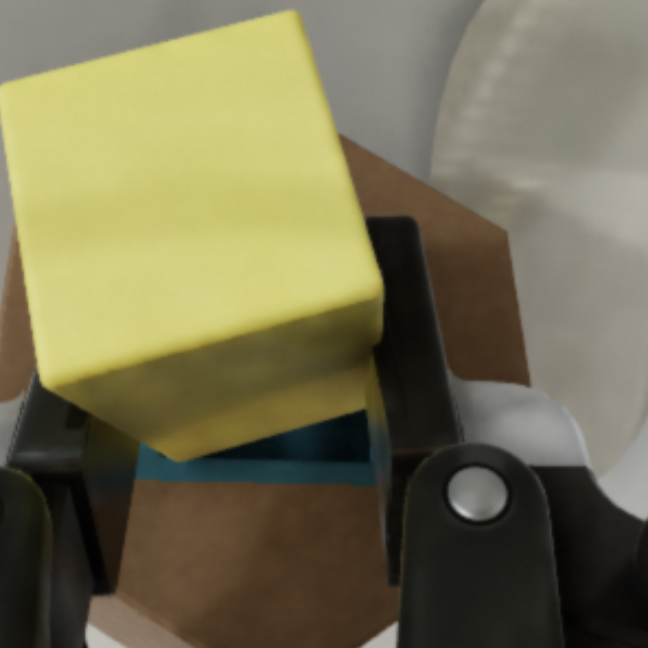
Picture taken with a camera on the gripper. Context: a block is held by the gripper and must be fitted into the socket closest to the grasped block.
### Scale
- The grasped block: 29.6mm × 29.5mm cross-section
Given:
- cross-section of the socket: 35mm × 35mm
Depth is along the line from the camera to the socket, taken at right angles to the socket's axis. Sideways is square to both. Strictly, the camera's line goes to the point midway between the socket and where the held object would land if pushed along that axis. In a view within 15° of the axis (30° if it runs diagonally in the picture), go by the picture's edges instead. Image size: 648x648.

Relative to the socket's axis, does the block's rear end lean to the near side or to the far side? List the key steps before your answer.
Leading end at (254, 334)
50 mm back along its center line: (197, 218)
If it were straight, that would be at (337, 147)
The difference has a component of 110.4 px to the near side
At about 8.37 px/mm, that's 110.4 / 8.37 = 13.2 mm
Its rear end leans asin(13.2 / 50) = 15° that way, so its leading end points to the far side
=> near side
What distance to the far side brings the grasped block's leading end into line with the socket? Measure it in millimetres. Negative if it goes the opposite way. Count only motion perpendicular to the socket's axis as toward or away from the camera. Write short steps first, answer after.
Leading end at (254, 334), socket at (278, 345)
Gap along the axis ≈ 7.3 mm
Pushed straight in, it lands at (245, 352)
Its miss has a component of 21.2 px to the near side
Scale that way ≈ 6.13 px/mm
Offset = 21.2 / 6.13 = 3.5 mm
=> 3.5
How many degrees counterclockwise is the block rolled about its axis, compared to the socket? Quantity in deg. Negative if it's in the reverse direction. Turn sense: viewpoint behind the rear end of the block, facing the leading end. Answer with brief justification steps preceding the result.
Across its leading end, its midline runs from (154, 361) to (351, 306)
Matched to the socket, that would run from (153, 337) to (355, 331)
So it's rolled about 14° counterclockwise
=> 14
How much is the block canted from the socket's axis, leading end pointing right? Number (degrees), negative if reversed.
11
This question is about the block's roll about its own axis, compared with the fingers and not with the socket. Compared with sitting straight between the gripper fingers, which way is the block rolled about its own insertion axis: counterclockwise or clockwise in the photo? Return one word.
counterclockwise
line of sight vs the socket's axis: 24 deg
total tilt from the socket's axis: 19 deg
